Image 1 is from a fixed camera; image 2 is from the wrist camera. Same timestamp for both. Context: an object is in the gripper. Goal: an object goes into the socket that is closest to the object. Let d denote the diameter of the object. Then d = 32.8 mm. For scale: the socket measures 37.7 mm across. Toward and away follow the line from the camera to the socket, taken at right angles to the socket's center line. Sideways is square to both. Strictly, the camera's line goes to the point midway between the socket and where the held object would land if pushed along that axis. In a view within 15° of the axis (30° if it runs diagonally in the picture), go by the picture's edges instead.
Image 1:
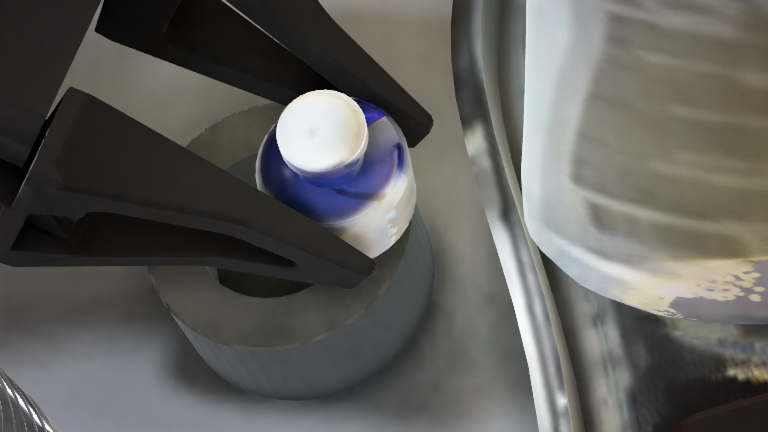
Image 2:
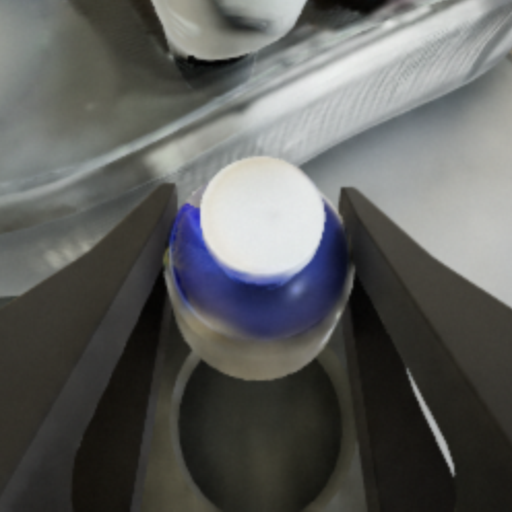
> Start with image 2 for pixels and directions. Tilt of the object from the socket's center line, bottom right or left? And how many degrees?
1° left
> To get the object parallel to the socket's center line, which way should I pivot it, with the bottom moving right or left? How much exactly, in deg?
1° right
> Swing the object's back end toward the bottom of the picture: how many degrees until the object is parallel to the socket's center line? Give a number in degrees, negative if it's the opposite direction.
+4
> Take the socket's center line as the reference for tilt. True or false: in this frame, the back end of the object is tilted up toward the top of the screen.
True
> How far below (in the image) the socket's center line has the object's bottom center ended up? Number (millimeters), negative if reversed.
-20
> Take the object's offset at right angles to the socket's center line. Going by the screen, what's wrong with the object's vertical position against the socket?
It's high
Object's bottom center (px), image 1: [341, 197]
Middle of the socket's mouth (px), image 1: [275, 221]
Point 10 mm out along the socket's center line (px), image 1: [265, 202]
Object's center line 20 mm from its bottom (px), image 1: [328, 158]
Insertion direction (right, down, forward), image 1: [0.19, 0.42, 0.89]
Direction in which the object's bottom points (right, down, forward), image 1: [0.12, 0.39, 0.91]
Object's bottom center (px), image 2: [256, 286]
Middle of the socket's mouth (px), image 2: [263, 412]
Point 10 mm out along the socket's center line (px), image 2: [266, 409]
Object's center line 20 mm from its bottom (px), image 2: [261, 246]
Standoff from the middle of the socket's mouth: 20 mm
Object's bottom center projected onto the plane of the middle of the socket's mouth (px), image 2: [253, 308]
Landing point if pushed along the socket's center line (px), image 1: [359, 234]
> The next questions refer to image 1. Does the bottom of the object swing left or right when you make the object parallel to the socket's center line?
Right
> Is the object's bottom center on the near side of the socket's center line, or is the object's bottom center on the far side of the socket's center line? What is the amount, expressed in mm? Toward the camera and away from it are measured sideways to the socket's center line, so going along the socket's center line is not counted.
13 mm to the near side
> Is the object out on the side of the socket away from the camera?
No
